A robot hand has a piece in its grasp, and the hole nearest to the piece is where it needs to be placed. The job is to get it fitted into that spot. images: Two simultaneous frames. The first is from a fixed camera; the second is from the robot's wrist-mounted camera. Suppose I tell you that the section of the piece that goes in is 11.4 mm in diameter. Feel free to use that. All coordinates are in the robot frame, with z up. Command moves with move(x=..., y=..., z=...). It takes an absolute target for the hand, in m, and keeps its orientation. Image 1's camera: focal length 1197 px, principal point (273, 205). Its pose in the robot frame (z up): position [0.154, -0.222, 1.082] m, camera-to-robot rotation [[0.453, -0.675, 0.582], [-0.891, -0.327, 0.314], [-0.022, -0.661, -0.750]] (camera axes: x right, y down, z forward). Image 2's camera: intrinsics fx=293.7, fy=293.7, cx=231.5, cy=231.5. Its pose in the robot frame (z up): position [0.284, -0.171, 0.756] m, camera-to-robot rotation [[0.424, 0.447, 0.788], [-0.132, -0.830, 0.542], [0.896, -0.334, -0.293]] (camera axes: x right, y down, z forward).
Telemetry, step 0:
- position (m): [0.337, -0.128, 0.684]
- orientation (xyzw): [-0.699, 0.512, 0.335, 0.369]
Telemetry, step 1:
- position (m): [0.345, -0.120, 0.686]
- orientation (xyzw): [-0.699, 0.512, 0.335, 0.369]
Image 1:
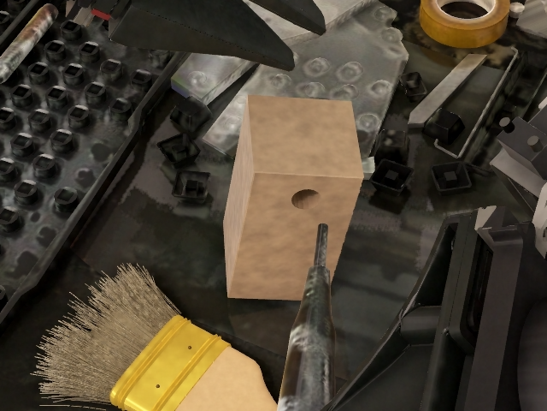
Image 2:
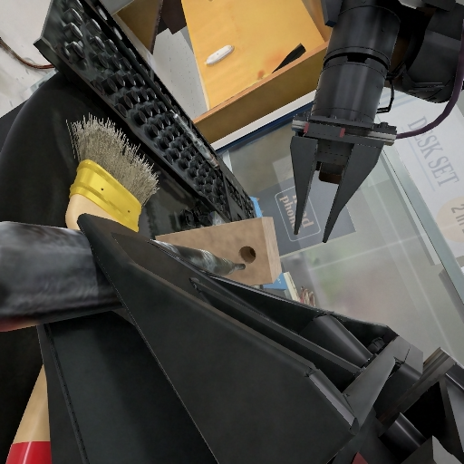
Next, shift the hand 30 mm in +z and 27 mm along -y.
move(x=0.345, y=-0.147, z=0.716)

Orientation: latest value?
[-0.699, 0.512, 0.335, 0.369]

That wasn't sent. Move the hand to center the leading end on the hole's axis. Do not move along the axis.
move(x=0.342, y=-0.115, z=0.687)

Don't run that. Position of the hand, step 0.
[0.337, -0.128, 0.684]
